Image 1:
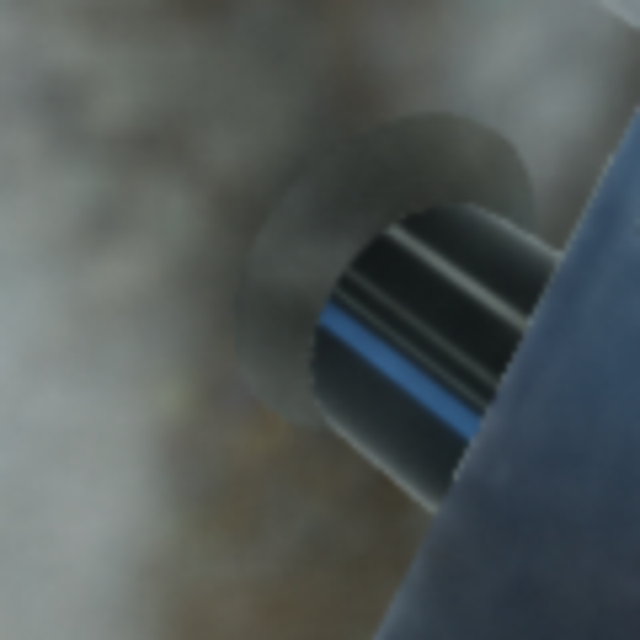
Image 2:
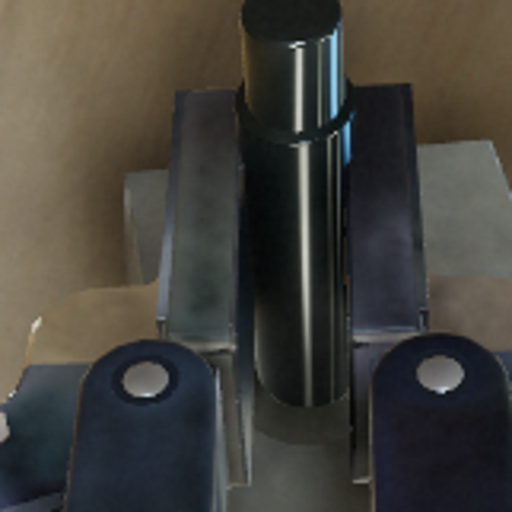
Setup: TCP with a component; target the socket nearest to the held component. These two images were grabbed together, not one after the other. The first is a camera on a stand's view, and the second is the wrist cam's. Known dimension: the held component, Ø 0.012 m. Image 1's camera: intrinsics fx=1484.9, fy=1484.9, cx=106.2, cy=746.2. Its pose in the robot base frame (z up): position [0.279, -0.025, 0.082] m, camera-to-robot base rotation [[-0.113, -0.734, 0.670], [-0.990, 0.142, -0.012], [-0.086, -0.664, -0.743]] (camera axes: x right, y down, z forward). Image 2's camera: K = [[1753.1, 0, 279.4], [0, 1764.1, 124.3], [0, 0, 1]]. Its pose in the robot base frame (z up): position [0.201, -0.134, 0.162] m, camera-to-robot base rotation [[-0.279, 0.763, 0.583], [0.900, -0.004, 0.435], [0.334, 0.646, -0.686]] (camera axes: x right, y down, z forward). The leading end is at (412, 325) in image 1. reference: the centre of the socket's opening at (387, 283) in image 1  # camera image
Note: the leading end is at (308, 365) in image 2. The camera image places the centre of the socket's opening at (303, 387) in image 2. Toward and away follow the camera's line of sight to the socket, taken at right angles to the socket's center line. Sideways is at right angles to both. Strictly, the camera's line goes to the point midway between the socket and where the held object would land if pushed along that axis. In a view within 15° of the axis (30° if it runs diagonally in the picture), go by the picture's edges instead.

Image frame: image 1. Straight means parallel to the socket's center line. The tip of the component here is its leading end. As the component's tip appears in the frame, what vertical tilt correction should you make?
Tip tilted up
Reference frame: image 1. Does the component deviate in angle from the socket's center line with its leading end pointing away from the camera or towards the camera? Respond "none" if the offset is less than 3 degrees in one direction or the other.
none
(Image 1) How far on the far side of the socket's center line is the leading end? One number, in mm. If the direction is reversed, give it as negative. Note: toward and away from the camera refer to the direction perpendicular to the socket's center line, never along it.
0
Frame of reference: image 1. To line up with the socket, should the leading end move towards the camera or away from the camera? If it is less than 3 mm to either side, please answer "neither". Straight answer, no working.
neither
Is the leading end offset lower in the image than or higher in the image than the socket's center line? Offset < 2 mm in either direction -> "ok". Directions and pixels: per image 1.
ok
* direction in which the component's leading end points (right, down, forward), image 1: [-0.45, -0.61, 0.66]
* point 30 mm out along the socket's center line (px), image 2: (317, 206)
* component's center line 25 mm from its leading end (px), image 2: (301, 227)
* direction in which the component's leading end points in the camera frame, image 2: [0.04, 0.68, 0.73]
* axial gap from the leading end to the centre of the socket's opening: 3 mm
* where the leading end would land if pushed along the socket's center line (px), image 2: (306, 384)
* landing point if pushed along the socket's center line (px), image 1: (378, 291)
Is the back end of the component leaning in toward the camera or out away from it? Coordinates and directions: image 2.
toward
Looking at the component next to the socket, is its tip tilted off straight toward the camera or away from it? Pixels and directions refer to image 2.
Its tip is tilted off away from the camera.
